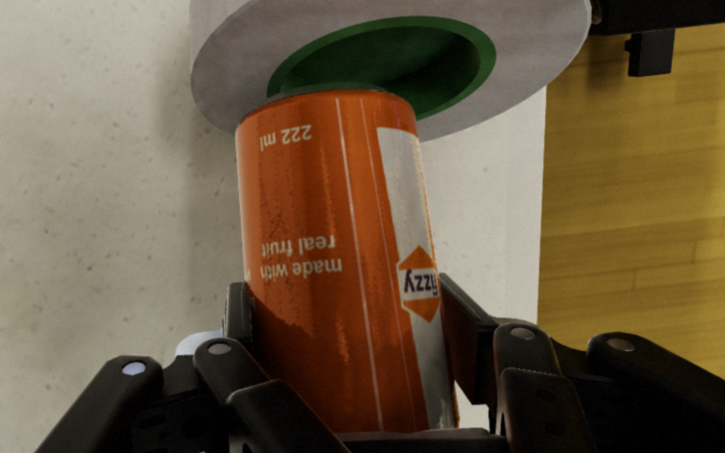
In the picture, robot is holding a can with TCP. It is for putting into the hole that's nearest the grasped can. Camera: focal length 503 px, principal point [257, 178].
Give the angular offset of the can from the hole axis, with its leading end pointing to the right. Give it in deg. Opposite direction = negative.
1
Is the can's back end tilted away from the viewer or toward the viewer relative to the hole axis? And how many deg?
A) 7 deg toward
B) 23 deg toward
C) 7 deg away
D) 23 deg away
C
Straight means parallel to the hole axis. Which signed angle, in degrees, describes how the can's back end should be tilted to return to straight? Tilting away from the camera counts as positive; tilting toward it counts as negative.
-7°
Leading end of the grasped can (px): [321, 109]
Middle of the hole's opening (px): [376, 86]
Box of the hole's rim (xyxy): [280, 26, 480, 127]
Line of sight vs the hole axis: 62 deg
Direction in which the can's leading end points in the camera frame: [-0.07, -0.97, 0.21]
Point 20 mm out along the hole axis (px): [385, 142]
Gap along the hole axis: 5.5 mm
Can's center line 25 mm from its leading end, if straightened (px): [329, 181]
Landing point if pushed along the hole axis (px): [319, 94]
